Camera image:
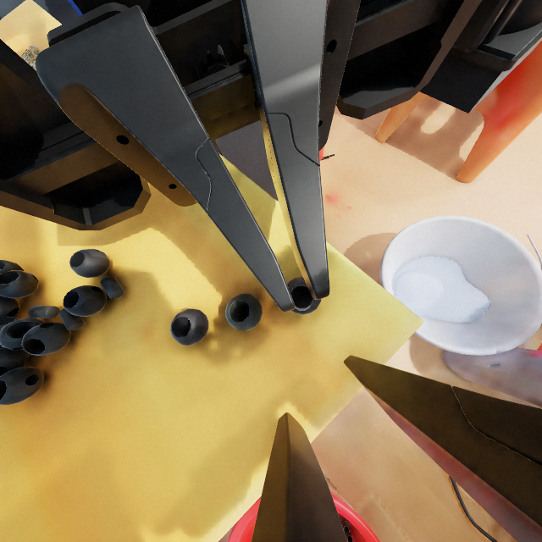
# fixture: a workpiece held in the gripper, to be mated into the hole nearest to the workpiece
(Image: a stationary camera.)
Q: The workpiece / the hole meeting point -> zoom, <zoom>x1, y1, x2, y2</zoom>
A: <zoom>260, 260, 360, 360</zoom>
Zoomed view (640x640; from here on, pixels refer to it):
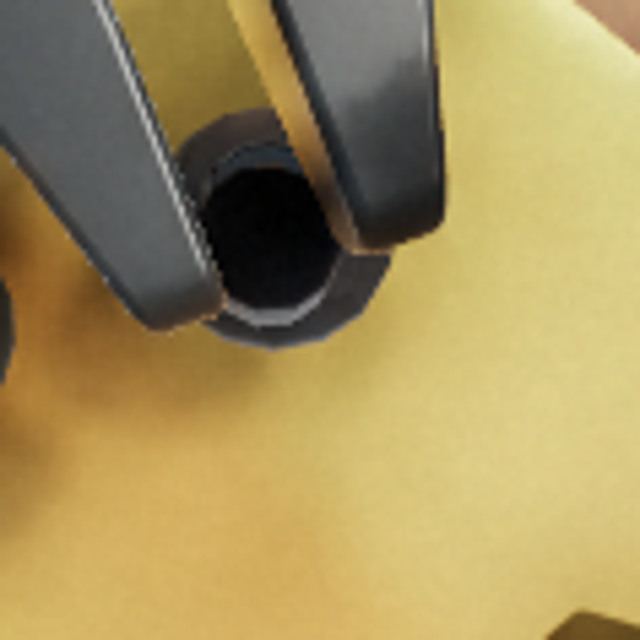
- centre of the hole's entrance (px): (269, 213)
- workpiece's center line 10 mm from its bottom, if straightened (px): (265, 245)

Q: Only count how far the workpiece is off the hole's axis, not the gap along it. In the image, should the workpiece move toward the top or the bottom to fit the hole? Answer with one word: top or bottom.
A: top

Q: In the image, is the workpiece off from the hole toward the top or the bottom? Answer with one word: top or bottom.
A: bottom
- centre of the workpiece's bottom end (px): (266, 262)
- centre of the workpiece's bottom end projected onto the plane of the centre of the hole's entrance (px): (266, 274)

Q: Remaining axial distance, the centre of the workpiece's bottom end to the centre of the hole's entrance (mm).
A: Hard to tell from nearly end-on: probably 5 to 16 mm. A look from the side would help.
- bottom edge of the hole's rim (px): (272, 281)

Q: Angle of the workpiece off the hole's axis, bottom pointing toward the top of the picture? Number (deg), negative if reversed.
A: -1
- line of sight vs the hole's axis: 8°
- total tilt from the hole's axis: 1°
